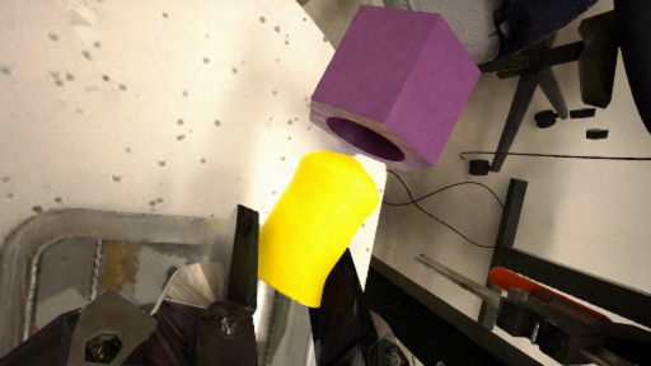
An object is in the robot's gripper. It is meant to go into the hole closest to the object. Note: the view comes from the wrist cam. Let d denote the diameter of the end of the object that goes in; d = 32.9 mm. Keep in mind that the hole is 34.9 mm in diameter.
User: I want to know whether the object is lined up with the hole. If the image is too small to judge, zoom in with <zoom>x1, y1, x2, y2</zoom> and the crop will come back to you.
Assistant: <zoom>200, 0, 500, 300</zoom>
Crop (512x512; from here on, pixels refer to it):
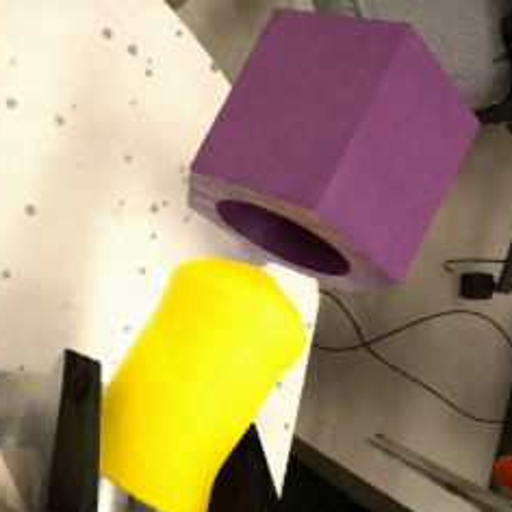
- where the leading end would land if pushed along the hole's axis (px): x=283, y=230
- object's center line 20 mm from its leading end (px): x=211, y=350
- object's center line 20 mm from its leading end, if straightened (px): x=218, y=355
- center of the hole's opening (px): x=281, y=240
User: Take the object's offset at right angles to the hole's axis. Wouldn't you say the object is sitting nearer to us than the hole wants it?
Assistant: Yes
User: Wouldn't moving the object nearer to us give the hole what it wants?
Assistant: No
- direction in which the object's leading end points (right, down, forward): [0.53, -0.82, 0.19]
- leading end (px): x=260, y=273
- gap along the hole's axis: 11 mm
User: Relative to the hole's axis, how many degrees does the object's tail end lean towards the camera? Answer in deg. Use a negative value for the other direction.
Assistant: 7
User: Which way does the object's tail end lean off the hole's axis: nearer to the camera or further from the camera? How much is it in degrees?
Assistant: nearer, 7 deg
